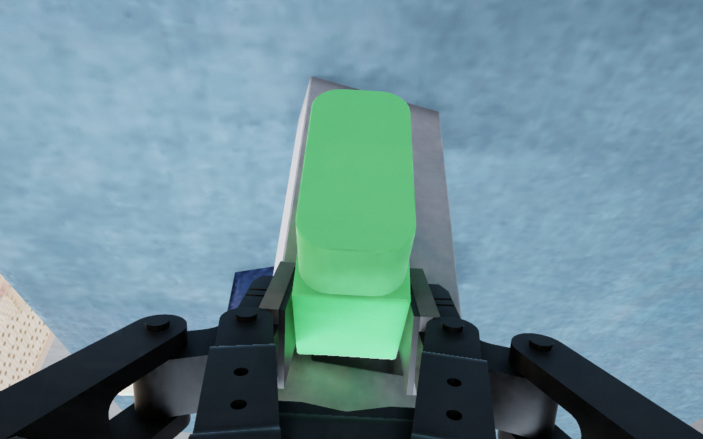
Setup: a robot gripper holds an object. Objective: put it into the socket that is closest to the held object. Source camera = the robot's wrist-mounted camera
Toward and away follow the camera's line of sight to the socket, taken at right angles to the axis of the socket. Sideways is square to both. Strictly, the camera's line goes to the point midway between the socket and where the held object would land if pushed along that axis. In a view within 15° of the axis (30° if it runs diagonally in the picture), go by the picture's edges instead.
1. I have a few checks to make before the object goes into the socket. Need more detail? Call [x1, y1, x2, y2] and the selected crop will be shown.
[190, 70, 550, 430]
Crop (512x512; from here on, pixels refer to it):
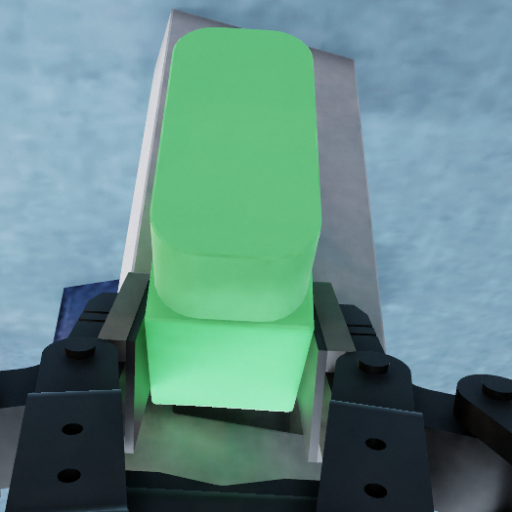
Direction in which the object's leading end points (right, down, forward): [-0.05, 0.63, 0.77]
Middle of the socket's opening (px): [245, 304]
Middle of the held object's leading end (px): [228, 289]
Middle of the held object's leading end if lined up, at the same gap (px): [251, 294]
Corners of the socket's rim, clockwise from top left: [192, 195], [301, 219], [308, 435], [171, 413]
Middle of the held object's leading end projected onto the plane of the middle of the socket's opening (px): [223, 299]
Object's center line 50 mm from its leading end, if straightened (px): [303, 156]
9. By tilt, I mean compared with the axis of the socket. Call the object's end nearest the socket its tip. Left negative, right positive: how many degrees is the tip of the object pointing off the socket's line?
13°
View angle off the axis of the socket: 36°
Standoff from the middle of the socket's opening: 5 mm
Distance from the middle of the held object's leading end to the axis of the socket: 6 mm
